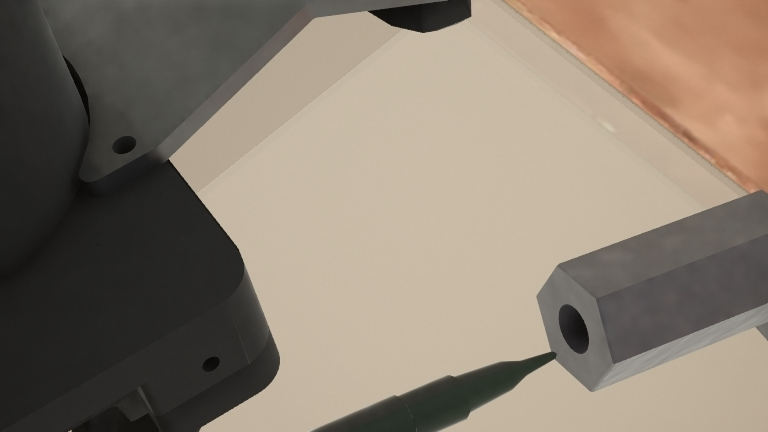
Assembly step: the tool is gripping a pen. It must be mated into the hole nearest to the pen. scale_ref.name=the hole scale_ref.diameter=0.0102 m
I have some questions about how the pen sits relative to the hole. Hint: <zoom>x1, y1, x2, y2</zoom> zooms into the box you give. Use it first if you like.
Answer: <zoom>370, 152, 650, 432</zoom>
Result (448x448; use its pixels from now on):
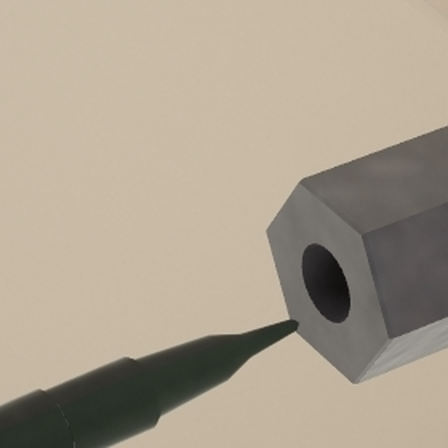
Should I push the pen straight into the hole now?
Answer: Not yet. Swing the pen's rear end 2.0 degrees toward the top of the picture and 3.4 degrees nearer to the camera, pivoting on its leading end. Shift the pen 0.32 cm toward the top of the picture and 0.25 cm further from the camera. Then slide it straight in.
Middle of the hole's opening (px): (325, 283)
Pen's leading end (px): (300, 321)
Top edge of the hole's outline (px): (310, 244)
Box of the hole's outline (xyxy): [301, 243, 350, 323]
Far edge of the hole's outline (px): (307, 290)
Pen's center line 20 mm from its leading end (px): (159, 383)
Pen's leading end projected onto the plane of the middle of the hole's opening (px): (345, 304)
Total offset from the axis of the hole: 0.41 cm
